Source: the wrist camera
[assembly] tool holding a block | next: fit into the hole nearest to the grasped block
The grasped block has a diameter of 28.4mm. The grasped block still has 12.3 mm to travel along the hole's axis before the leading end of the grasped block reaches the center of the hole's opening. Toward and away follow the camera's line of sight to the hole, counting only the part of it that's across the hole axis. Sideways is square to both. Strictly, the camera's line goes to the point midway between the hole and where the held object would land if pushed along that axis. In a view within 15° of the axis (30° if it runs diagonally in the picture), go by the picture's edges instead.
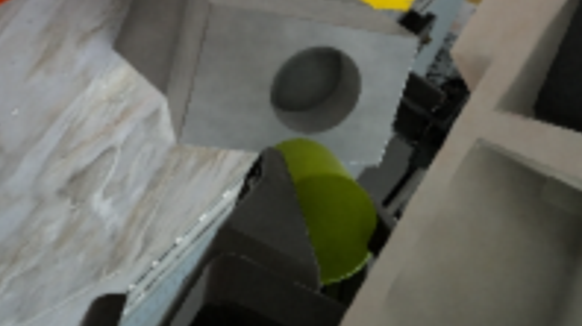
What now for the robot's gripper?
Tilt the block's tail end 18° to the far side, pivoting on its leading end. Move the block 21.2 mm right and 16.4 mm to the near side. Then slide it straight in.
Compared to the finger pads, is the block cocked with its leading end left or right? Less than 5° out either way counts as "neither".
neither
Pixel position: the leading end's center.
(298, 181)
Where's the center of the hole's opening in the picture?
(316, 90)
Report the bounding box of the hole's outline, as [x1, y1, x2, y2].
[270, 46, 361, 133]
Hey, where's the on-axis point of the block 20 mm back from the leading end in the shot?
(311, 204)
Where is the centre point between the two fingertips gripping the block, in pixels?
(311, 184)
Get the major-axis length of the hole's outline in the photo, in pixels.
96
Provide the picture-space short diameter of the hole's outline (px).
82
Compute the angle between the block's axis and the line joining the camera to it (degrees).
20
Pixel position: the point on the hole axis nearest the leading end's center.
(330, 107)
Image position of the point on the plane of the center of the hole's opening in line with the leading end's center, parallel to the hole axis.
(287, 160)
